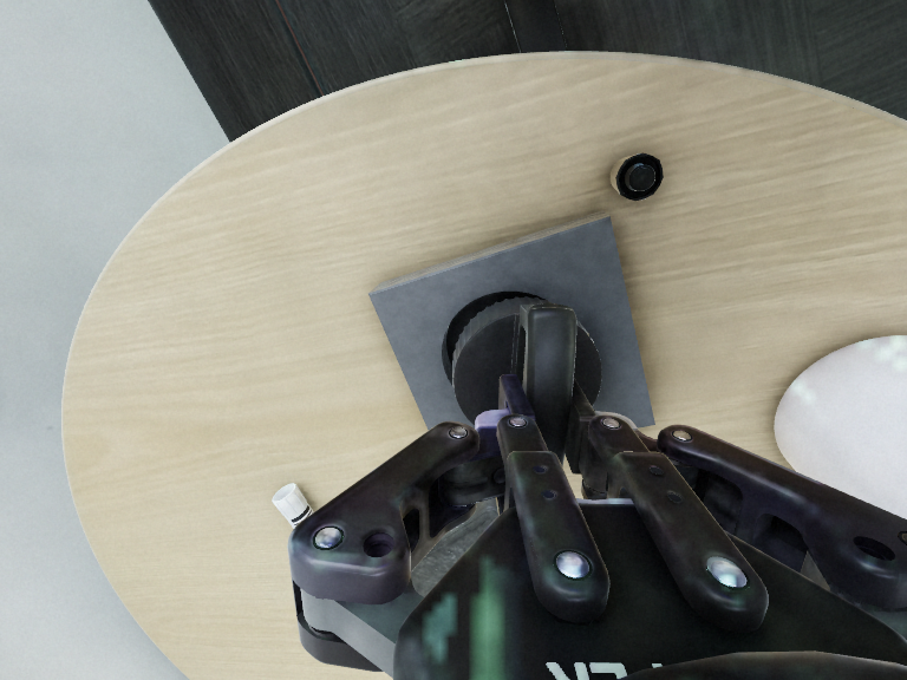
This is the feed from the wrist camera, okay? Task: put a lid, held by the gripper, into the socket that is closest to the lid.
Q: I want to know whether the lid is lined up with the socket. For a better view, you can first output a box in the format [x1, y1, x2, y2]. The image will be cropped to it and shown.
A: [410, 250, 680, 520]
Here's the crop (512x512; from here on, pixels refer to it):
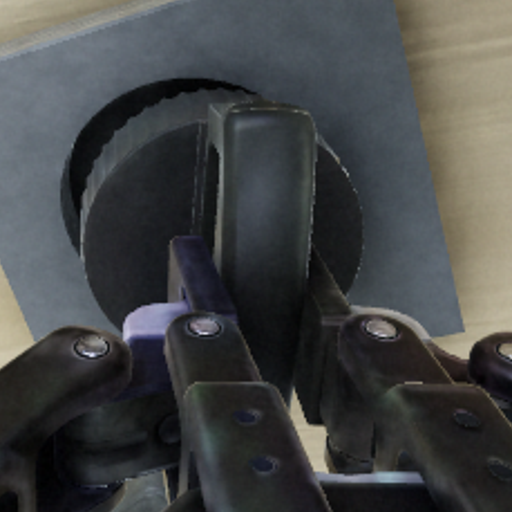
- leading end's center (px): [210, 212]
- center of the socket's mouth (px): [190, 205]
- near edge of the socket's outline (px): [198, 77]
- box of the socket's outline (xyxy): [60, 78, 327, 317]
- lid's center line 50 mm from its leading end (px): [243, 315]
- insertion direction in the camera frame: [0.16, -0.40, 0.90]
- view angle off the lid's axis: 26 degrees
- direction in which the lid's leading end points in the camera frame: [0.01, -0.38, 0.93]
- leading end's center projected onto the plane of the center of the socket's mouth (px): [210, 202]

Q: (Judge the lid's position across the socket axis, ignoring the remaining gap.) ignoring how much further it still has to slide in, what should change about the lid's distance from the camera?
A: make it farther

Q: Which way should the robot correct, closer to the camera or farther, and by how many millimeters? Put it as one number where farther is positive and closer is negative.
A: +1.6 mm

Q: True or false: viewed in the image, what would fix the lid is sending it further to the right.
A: False

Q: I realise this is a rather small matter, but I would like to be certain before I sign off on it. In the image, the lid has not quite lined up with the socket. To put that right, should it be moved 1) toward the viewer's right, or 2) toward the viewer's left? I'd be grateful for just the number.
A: 2

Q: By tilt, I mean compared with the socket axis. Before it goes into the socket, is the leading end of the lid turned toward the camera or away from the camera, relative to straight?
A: away
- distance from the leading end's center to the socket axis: 5.7 mm
